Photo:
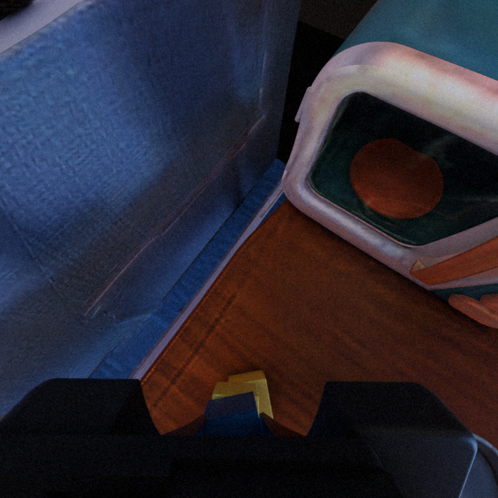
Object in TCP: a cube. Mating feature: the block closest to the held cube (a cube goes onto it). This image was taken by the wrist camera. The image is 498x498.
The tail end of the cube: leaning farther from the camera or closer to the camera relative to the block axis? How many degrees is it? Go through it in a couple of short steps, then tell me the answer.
If it were straight, the cube would be seen about 21° from end-on
It's seen about 21° from end-on
Its tail end leans 21 - 21 = 0°
So: 0 degrees
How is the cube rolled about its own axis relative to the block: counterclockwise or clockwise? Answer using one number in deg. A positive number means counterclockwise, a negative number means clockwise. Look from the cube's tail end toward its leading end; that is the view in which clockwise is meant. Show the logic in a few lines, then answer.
Across its leading end, its midline runs from [210, 428] to [258, 417]
Matched to the block, that would run from [210, 422] to [258, 423]
So it's rolled about 11° counterclockwise
So: 11
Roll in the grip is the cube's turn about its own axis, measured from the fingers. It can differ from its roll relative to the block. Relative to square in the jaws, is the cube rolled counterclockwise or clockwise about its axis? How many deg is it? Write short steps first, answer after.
Across its leading end, its midline runs from [210, 428] to [258, 417]
Square in the fingers, that would run from [210, 422] to [258, 423]
So it's rolled about 11° counterclockwise
So: Counterclockwise, 11 degrees
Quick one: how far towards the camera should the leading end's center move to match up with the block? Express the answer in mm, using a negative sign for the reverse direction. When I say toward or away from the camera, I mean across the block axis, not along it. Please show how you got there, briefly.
Leading end at [234, 422], block at [235, 423]
Gap along the axis ≈ 0.6 mm
Pushed straight on, it lands at [234, 422]
Its miss has a component of 1.2 px closer to the camera
Scale that way ≈ 1.94 px/mm
Offset = 1.2 / 1.94 = 0.6 mm
So: -0.6
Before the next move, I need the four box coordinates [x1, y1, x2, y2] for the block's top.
[210, 394, 260, 455]
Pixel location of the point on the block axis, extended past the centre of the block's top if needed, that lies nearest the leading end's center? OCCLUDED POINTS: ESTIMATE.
[235, 424]
